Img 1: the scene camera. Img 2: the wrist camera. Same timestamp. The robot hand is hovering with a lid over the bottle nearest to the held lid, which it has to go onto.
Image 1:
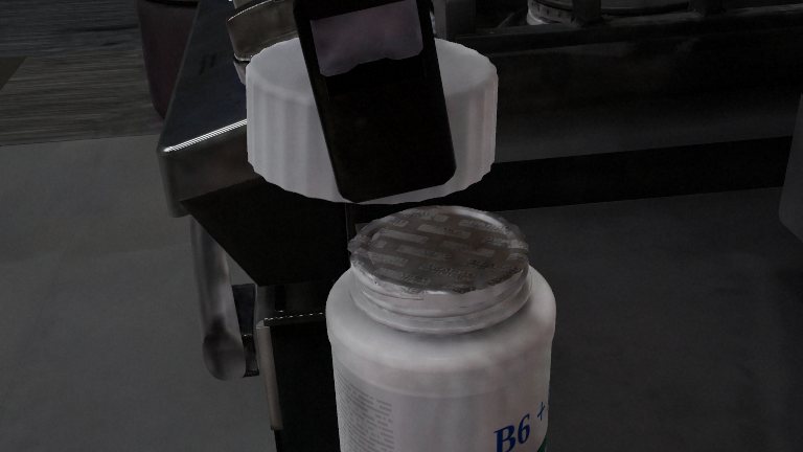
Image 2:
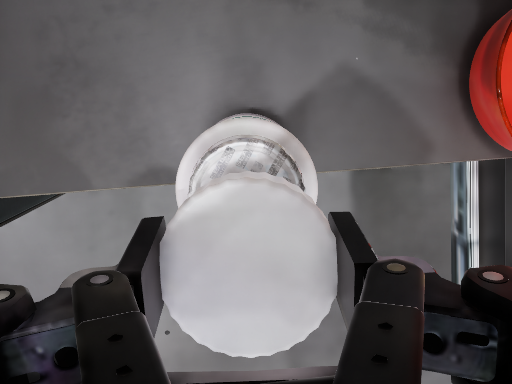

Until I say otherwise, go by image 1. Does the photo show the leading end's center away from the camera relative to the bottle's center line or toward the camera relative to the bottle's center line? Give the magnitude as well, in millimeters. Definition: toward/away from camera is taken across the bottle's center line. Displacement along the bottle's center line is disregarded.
1.4 mm toward
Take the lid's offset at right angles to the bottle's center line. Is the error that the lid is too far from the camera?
No
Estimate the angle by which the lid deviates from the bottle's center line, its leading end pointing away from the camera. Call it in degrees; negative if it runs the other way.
-0.9
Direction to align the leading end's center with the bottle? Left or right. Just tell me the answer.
Right
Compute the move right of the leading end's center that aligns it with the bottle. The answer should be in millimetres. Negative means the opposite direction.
13.8
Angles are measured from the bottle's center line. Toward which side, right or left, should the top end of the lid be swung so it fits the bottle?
left
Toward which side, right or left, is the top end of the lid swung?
right
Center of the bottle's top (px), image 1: [438, 244]
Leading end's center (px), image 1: [371, 152]
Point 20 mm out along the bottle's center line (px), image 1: [437, 162]
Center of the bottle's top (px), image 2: [246, 197]
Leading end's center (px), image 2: [249, 254]
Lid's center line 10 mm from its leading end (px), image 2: [249, 262]
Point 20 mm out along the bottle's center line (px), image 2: [246, 208]
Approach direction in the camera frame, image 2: [-0.01, -0.16, 0.99]
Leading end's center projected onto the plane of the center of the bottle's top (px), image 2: [249, 236]
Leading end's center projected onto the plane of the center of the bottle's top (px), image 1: [376, 249]
